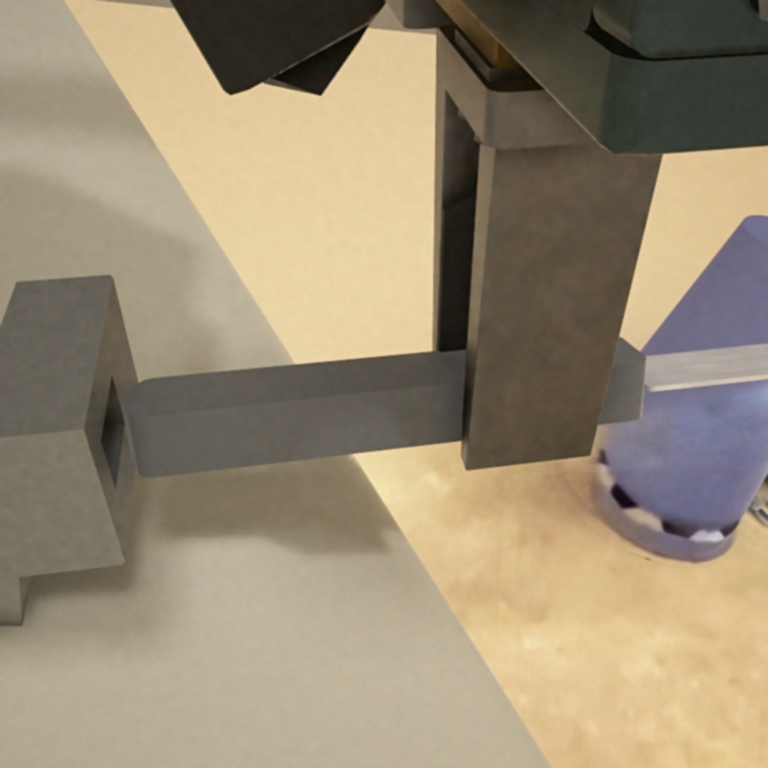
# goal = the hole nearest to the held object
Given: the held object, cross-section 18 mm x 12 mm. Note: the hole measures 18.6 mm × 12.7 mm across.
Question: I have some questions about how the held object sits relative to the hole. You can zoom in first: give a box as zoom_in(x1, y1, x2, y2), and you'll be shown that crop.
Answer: zoom_in(30, 220, 480, 670)
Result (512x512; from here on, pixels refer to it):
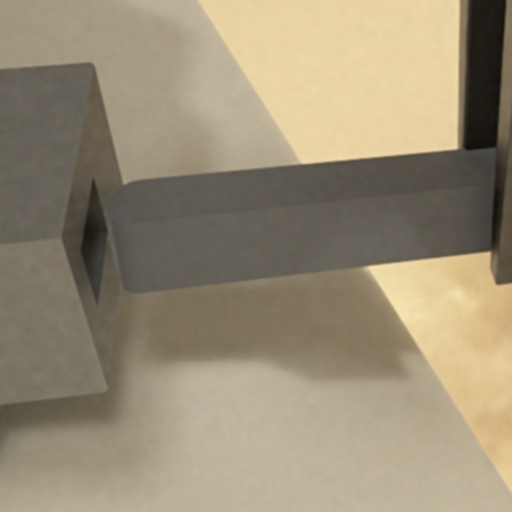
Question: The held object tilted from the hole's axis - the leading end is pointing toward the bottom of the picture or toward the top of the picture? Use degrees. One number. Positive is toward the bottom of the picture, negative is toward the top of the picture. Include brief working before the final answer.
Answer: Leading end at (109, 237)
50 mm back along its center line: (413, 205)
If it were straight, that would be at (413, 207)
The difference has a component of 2.5 px toward the top of the picture
At about 5.94 px/mm, that's 2.5 / 5.94 = 0.4 mm
Its back end leans asin(0.4 / 50) = 0° that way
=> 0
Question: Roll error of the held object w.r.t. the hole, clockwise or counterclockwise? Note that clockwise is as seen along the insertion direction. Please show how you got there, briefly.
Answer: Across its leading end, its midline runs from (103, 203) to (115, 270)
Matched to the hole, that would run from (101, 209) to (116, 264)
So it's rolled about 16° clockwise
=> Clockwise
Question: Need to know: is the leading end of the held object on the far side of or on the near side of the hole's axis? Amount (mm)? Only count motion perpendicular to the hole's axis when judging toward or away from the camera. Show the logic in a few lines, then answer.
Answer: Leading end at (109, 237), hole at (95, 240)
Gap along the axis ≈ 2.6 mm
Pushed straight in, it lands at (92, 239)
Its miss has a component of 2.4 px to the near side
Scale that way ≈ 1.31 px/mm
Offset = 2.4 / 1.31 = 1.8 mm
=> Near side, 1.8 mm
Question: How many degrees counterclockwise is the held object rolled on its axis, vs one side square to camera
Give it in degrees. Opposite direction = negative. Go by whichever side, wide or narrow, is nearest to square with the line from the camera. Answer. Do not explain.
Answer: 25
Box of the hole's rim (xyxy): [80, 175, 108, 308]
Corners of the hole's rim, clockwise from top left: (93, 175), (108, 231), (97, 308), (80, 250)
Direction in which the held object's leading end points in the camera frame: [-0.99, 0.10, -0.12]
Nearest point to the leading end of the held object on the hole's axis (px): (111, 238)
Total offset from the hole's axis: 1.8 mm
